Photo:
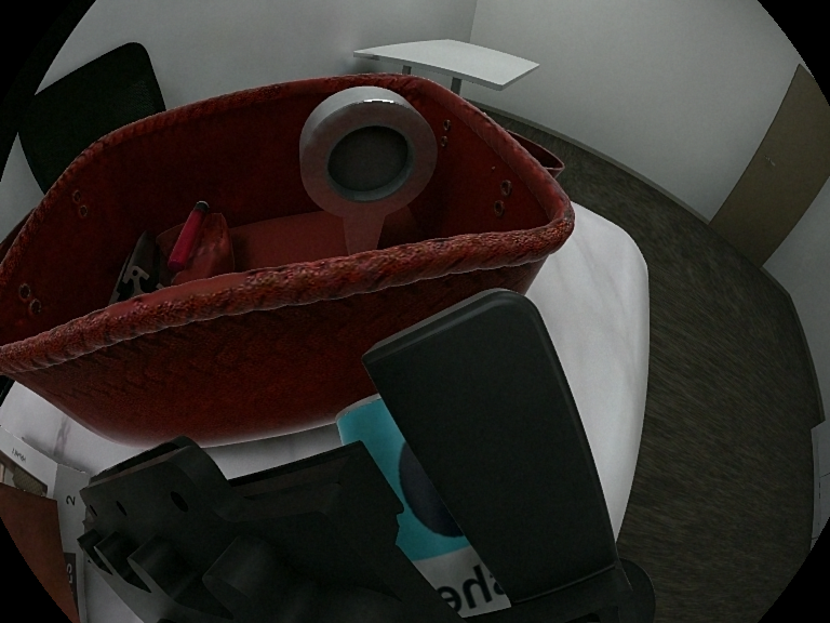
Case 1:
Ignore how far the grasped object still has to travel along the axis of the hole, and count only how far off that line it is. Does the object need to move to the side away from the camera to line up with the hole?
No

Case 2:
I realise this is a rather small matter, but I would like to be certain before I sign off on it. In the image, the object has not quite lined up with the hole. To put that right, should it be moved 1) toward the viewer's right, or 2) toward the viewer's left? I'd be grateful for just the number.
1

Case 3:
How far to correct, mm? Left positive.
-28 mm

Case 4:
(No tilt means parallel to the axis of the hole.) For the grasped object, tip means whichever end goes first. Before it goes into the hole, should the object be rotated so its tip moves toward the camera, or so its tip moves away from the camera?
It should be rotated so its tip moves away from the camera.
